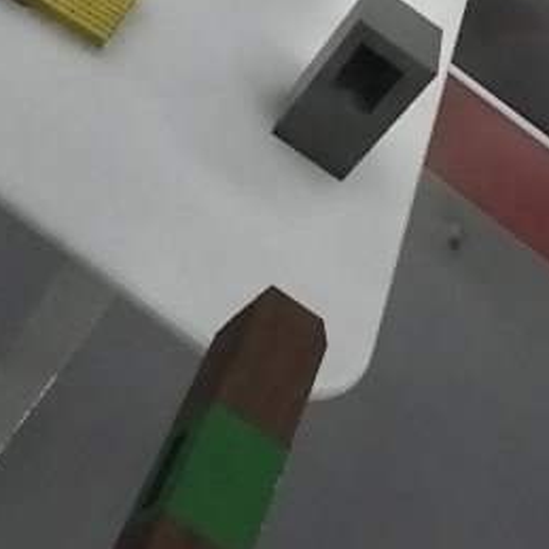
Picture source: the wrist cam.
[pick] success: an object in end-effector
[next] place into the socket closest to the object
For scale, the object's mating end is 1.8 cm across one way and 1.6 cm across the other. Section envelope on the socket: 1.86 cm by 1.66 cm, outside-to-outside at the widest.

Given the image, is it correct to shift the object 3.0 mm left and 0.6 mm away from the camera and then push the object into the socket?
Not yet. That move goes the wrong way. Swing the object's rear end 4° right and 14° towards the camera, pivoting on its leading end. Move the object 3.0 mm right and 0.6 mm away from the camera. Then guide it straight in.
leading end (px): x=279, y=316
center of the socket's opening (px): x=364, y=80
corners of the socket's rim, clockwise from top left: x=361, y=42, x=404, y=73, x=367, y=116, x=326, y=87
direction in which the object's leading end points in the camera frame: [0.40, -0.69, 0.61]
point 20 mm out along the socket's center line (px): x=357, y=105
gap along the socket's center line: 128.4 mm
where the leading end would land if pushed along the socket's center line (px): x=356, y=76
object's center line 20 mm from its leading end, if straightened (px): x=257, y=382
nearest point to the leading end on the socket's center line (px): x=292, y=323
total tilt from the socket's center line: 15°
